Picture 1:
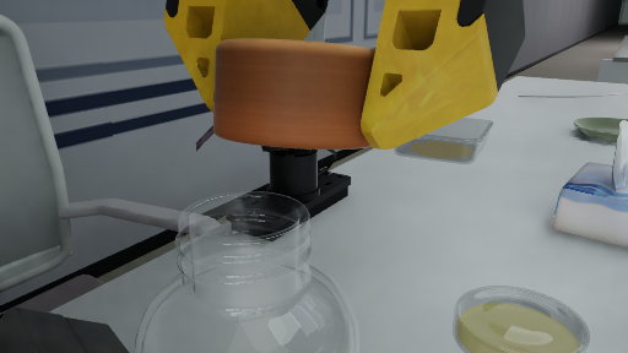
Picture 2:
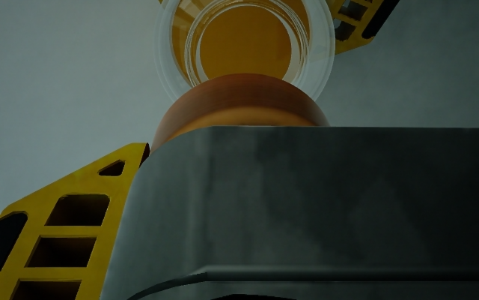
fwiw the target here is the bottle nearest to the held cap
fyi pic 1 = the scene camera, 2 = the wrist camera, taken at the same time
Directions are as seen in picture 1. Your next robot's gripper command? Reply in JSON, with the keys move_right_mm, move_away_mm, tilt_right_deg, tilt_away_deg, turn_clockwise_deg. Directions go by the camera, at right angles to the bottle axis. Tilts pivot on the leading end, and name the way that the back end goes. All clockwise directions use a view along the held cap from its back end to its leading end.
{"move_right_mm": -15.4, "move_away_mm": -19.5, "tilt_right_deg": -4, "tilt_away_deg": -8, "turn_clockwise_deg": 0}
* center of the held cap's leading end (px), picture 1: [296, 138]
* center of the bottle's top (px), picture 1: [244, 212]
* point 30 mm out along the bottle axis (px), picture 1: [239, 103]
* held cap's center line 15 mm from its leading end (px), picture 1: [299, 88]
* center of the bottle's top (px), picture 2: [248, 60]
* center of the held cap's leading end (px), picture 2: [243, 159]
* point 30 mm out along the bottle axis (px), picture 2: [252, 75]
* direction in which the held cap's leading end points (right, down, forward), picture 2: [-0.04, -0.44, 0.90]
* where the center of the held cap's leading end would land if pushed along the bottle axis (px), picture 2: [242, 143]
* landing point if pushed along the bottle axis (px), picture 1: [296, 187]
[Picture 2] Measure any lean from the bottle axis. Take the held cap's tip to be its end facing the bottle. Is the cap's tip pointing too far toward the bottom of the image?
No
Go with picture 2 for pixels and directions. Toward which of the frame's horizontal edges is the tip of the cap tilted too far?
Toward the top edge
